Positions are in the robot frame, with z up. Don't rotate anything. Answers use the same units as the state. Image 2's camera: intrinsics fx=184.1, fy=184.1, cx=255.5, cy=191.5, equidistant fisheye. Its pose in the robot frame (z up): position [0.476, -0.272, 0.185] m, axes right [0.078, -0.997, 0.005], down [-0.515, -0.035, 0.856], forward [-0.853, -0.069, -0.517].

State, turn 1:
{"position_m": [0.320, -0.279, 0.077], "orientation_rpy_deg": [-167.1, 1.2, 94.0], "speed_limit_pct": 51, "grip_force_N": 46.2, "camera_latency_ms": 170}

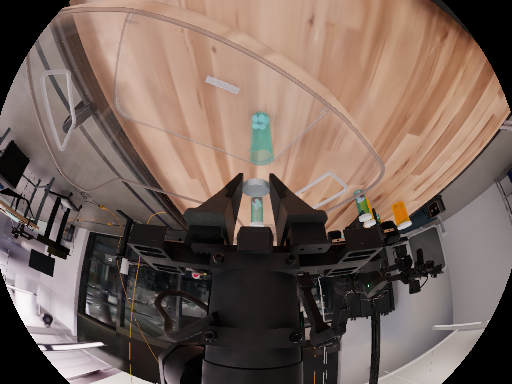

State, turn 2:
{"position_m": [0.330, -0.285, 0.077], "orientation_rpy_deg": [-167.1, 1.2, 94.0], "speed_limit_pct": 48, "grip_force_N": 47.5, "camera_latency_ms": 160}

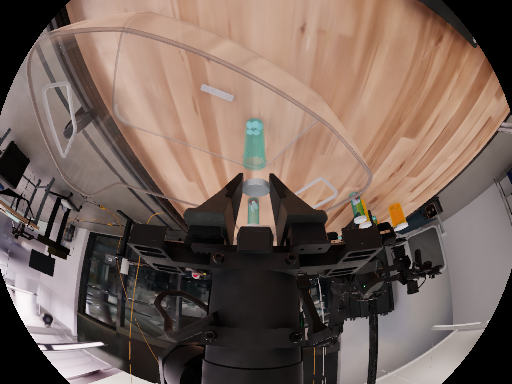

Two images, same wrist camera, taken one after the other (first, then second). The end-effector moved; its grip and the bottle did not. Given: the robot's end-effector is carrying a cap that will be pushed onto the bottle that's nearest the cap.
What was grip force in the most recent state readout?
47.5 N
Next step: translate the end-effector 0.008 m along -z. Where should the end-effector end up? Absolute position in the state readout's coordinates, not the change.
[0.330, -0.285, 0.069]
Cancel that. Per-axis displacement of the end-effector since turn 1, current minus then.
[0.010, -0.006, 0.000]
